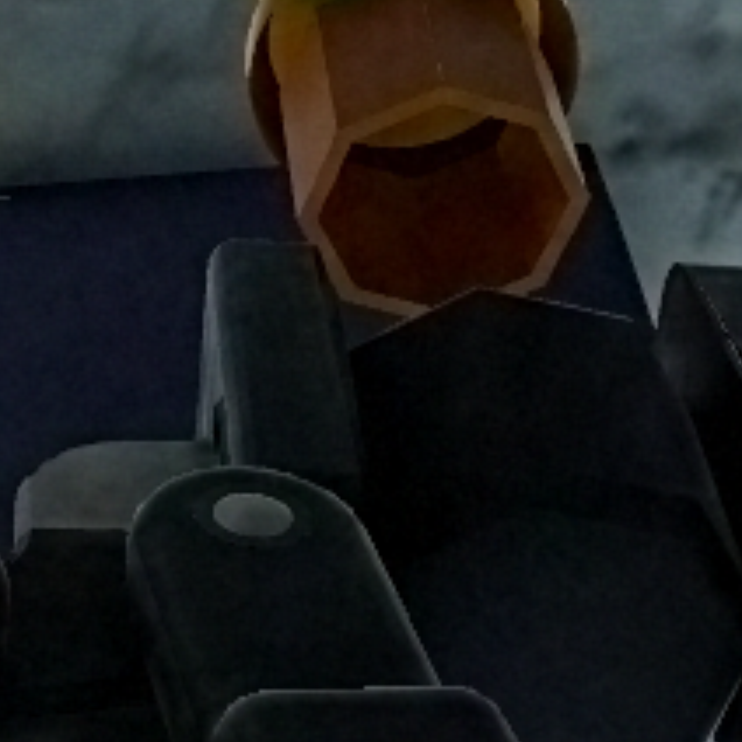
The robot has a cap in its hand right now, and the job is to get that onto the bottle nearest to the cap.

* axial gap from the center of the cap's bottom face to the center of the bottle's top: 28.3 mm
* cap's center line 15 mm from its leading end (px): (524, 593)
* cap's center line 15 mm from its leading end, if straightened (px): (524, 606)
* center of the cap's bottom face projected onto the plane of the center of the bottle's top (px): (434, 200)

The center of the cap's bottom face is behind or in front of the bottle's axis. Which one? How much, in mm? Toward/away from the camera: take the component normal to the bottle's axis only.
1.0 mm in front

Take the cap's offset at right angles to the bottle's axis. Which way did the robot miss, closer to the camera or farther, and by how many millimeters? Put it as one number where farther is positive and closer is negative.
-1.0 mm

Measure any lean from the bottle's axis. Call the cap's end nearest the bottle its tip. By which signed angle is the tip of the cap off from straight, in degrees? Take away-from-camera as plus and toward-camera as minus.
+4°

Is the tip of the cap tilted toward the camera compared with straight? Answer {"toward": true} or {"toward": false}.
{"toward": false}
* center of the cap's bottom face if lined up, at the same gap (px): (499, 455)
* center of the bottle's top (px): (444, 209)
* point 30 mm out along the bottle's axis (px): (503, 472)
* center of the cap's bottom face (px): (488, 445)
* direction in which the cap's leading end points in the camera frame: [-0.02, -0.52, 0.85]
